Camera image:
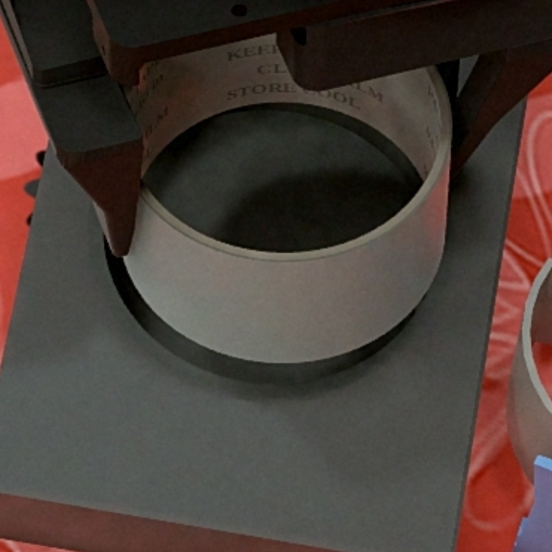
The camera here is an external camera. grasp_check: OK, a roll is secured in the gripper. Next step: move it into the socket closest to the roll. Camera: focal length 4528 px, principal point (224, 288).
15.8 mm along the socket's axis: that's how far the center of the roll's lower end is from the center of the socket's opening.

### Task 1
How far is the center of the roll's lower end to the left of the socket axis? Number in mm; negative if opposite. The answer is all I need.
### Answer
-2.6
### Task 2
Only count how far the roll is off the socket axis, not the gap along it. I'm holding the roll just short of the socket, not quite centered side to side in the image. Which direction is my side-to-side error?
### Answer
Rightward.
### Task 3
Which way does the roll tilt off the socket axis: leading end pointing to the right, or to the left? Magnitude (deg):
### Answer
2.9° right
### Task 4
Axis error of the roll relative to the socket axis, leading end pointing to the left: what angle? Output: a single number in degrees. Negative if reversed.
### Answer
-2.9
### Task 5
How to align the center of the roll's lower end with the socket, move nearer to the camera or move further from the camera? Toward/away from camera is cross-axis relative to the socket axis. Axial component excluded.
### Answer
Further
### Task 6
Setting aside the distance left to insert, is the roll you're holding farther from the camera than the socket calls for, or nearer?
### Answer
Nearer
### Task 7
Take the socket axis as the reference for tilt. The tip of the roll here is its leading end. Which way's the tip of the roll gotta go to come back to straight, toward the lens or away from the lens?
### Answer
Away
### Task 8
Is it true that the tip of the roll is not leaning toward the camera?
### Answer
No
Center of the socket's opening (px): (271, 231)
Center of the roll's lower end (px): (282, 225)
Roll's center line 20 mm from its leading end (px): (282, 180)
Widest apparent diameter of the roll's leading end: 325 px
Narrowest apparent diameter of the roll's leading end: 267 px
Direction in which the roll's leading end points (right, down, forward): [0.00, 0.55, 0.83]
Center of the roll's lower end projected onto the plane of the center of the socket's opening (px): (279, 253)
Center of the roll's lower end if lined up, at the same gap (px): (274, 203)
